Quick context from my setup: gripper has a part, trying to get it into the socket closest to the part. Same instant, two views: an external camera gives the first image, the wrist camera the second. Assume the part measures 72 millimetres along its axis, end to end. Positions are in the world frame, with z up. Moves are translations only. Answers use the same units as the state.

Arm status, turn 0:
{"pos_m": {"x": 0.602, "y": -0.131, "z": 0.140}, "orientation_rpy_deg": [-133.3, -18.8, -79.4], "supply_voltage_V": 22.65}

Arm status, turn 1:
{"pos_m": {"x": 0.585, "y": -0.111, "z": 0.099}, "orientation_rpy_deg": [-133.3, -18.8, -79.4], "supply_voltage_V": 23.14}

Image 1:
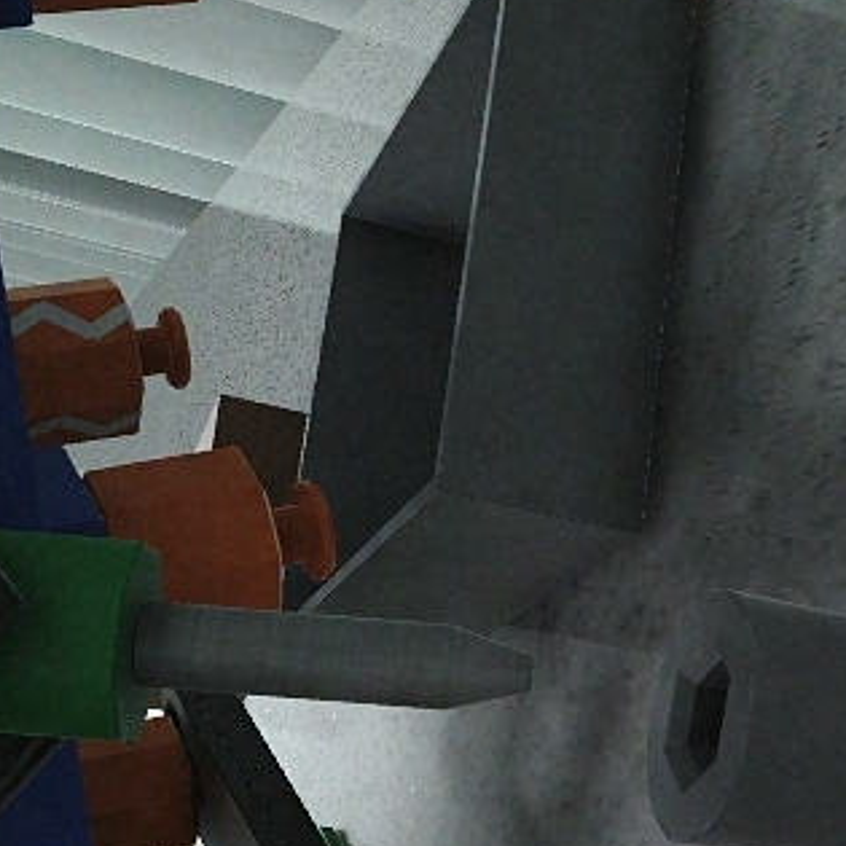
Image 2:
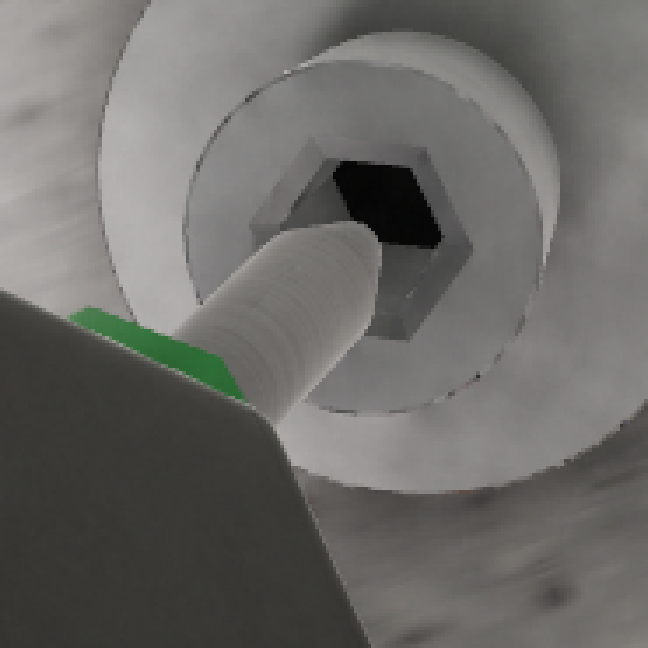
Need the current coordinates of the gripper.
{"x": 0.585, "y": -0.111, "z": 0.099}

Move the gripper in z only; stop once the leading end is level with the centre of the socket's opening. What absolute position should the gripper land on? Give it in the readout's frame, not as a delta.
{"x": 0.585, "y": -0.111, "z": 0.084}

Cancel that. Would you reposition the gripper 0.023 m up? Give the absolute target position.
{"x": 0.585, "y": -0.111, "z": 0.122}

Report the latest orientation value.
[-133.3, -18.8, -79.4]
